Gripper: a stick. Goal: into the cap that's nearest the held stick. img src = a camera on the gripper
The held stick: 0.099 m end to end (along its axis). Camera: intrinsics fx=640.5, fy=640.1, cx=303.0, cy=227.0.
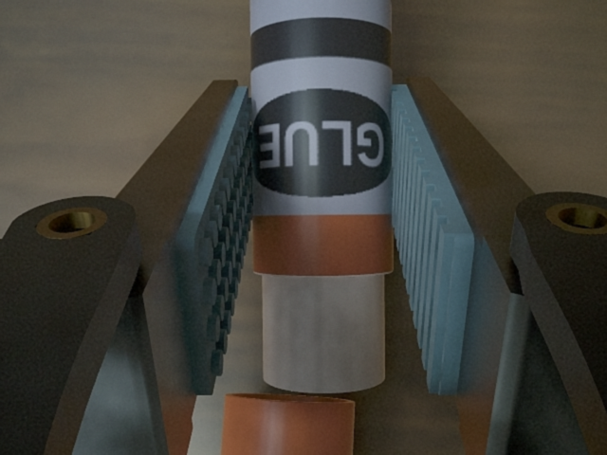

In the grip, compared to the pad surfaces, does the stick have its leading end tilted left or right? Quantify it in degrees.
0°
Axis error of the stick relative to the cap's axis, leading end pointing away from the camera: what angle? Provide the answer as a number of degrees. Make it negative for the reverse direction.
13
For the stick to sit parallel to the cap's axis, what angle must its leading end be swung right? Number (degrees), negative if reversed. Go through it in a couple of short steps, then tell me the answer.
Leading end at x=323, y=376
50 mm back along its center line: x=321, y=110
If it were straight, that would be at x=335, y=126
The difference has a component of 15.8 px left
At about 5.11 px/mm, that's 15.8 / 5.11 = 3.1 mm
Its back end leans asin(3.1 / 50) = 4° that way, so its leading end points right
So: -4
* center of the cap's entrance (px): x=290, y=397
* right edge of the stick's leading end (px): x=384, y=376
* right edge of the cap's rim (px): x=348, y=401
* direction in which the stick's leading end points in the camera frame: [0.01, 1.00, 0.02]
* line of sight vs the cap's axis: 87°
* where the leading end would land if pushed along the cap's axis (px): x=322, y=402
